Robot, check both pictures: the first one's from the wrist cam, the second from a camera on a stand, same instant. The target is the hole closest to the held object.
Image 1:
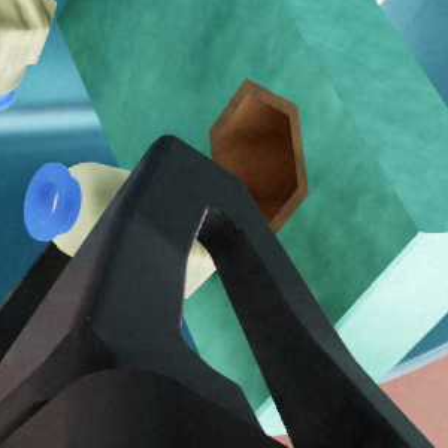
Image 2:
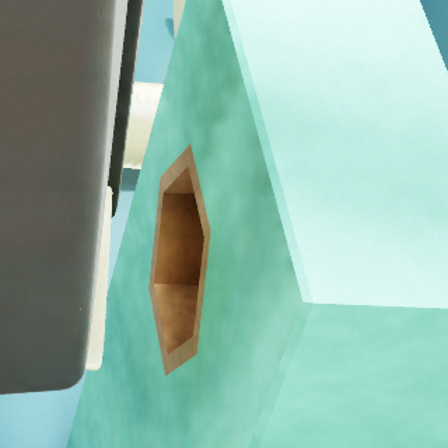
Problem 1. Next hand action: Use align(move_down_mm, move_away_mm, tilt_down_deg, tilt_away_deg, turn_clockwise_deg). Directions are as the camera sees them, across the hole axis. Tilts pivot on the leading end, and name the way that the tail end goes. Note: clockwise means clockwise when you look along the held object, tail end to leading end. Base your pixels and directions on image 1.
align(-10.4, -3.3, 11, 3, 0)
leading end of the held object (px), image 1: (192, 233)
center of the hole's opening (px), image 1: (255, 160)
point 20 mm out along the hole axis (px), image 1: (143, 160)
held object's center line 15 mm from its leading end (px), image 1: (108, 215)
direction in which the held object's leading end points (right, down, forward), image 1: [0.81, 0.28, 0.51]
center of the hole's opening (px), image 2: (177, 261)
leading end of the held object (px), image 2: (106, 279)
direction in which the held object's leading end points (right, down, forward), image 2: [0.99, 0.06, -0.14]
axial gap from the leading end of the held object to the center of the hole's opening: 9.7 mm
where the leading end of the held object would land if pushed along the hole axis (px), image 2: (205, 283)
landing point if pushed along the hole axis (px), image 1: (244, 231)
